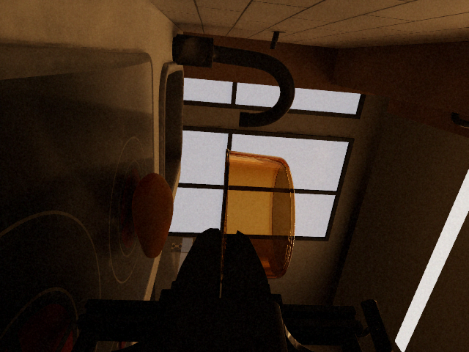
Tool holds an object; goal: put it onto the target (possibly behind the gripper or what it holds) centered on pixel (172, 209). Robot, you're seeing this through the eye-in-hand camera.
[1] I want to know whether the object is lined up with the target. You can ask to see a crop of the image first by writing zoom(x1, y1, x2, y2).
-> zoom(110, 70, 340, 300)
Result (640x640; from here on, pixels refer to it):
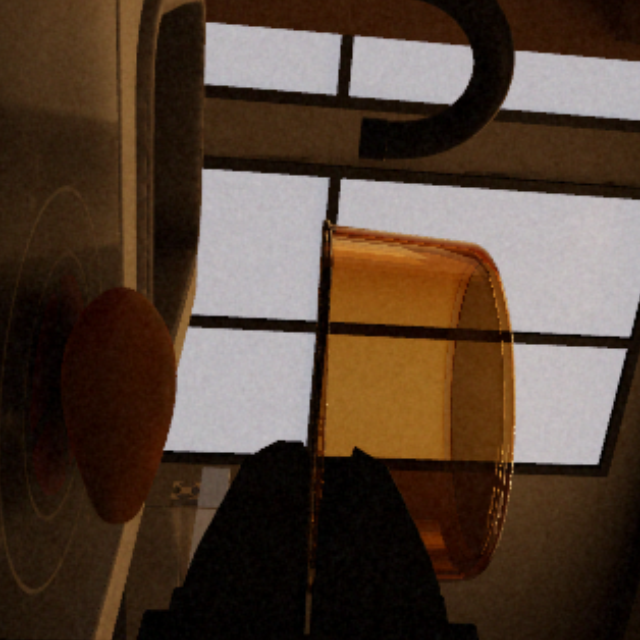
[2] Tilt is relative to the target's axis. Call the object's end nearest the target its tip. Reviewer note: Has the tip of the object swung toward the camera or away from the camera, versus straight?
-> The tip has swung 4° away from the camera.
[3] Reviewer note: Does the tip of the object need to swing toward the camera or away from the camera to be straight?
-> The tip needs to swing 4° toward the camera.
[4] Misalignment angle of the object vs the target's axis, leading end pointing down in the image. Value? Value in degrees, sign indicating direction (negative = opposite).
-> 0
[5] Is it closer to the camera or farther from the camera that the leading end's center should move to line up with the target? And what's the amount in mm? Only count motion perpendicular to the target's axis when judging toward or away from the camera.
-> Hard to tell from this view: somewhere between 3.0 mm closer and 18.0 mm farther. A closer look or another angle would help.
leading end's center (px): [314, 401]
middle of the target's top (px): [175, 388]
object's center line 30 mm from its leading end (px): [441, 406]
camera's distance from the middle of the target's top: 19.2 cm
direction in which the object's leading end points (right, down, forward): [-1.00, -0.04, -0.04]
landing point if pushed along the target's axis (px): [173, 395]
